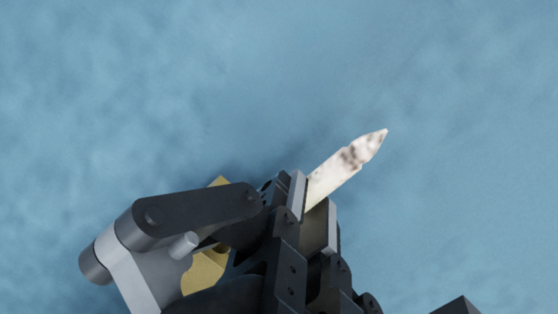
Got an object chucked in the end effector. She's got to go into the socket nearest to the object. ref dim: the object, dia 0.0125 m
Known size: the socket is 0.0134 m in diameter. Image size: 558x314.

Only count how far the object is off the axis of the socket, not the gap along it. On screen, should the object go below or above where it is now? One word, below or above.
above

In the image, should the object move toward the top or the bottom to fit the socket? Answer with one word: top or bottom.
top

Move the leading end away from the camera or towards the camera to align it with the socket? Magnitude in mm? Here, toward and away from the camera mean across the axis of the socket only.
Towards, 0.1 mm

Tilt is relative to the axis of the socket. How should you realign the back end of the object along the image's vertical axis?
Tilt it down

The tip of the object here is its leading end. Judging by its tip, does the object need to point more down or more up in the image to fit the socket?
up

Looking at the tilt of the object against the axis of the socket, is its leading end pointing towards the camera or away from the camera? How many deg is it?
Towards, 11.2 degrees

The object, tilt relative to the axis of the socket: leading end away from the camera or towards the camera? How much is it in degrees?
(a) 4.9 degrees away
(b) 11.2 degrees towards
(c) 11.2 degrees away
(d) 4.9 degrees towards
b
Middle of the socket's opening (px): [218, 241]
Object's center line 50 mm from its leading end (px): [305, 195]
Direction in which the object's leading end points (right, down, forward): [-0.71, 0.61, 0.34]
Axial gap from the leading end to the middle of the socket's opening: 1.8 mm
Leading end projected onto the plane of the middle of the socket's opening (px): [229, 256]
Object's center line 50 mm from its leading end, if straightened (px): [300, 204]
